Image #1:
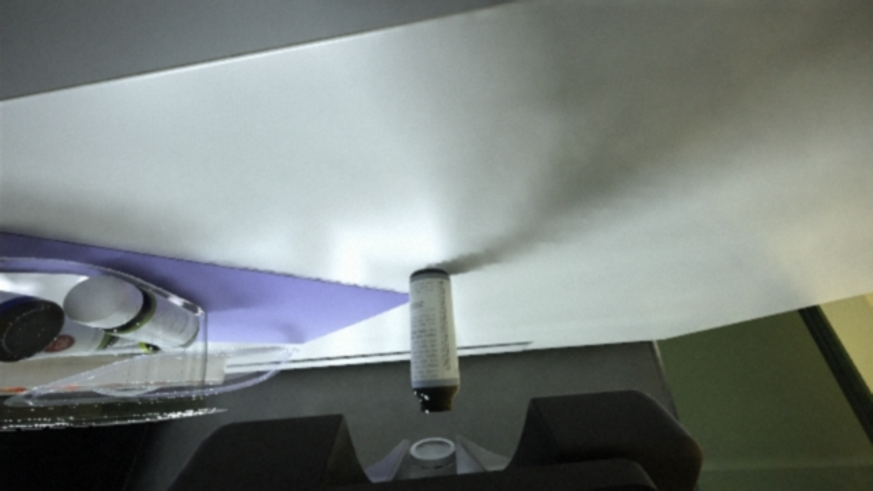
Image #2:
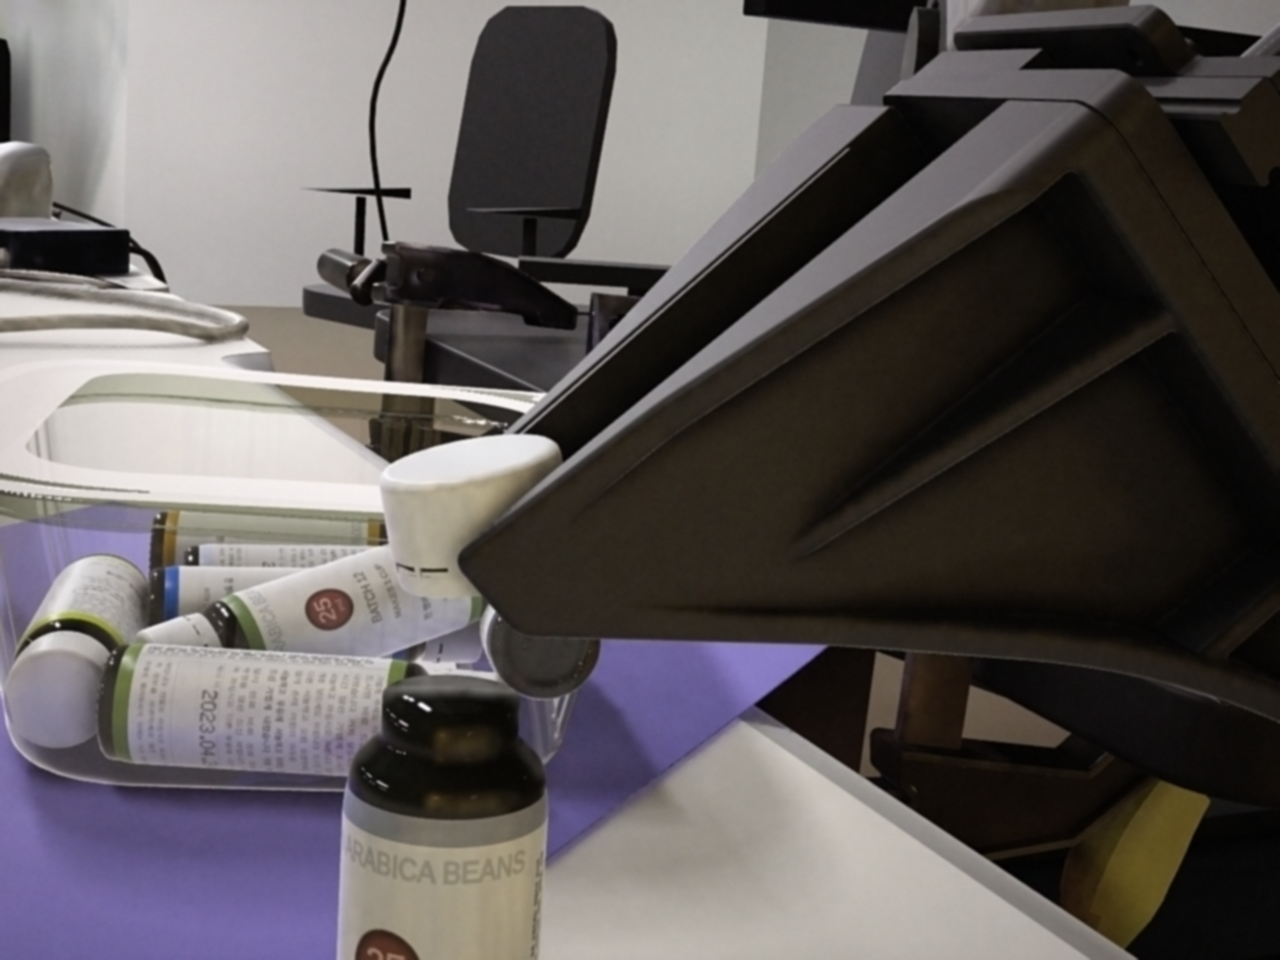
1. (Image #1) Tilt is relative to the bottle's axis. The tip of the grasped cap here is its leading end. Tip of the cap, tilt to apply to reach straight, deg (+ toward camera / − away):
-13°
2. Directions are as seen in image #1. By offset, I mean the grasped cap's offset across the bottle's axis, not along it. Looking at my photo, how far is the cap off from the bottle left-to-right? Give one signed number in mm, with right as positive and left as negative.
-2.9 mm
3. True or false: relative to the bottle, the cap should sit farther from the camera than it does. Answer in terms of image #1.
True
